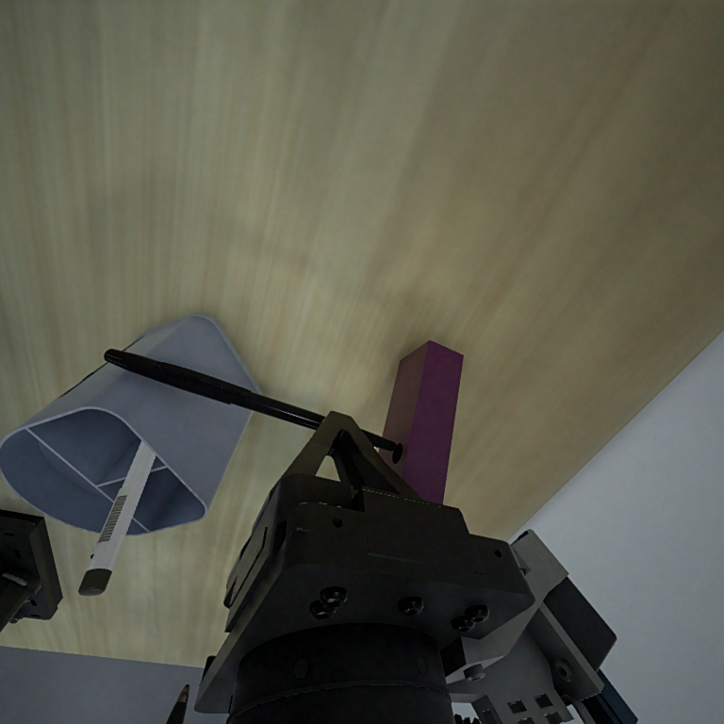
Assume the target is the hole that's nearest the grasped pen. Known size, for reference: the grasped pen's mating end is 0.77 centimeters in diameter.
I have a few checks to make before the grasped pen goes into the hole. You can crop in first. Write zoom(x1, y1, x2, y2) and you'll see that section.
zoom(350, 410, 450, 510)
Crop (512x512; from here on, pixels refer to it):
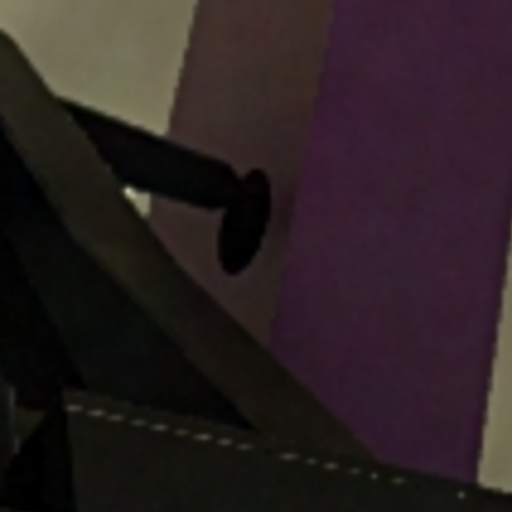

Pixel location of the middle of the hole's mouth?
(244, 221)

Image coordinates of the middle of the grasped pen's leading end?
(234, 190)

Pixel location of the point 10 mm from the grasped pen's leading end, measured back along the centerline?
(154, 165)

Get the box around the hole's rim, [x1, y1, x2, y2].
[218, 169, 271, 275]

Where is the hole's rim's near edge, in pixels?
(266, 229)

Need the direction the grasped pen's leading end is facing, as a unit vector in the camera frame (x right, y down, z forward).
[0.91, 0.35, 0.23]

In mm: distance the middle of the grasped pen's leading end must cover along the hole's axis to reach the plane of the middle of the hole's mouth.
1.5 mm

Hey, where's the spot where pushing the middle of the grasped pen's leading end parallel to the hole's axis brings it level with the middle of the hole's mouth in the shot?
(245, 195)

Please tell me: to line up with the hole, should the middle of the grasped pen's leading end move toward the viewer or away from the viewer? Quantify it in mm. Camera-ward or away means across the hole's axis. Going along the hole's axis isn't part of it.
1.5 mm toward

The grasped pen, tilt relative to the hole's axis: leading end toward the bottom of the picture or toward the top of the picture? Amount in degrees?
1.3° up

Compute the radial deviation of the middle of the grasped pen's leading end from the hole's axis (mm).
3.2

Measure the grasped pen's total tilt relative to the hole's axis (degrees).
1.3
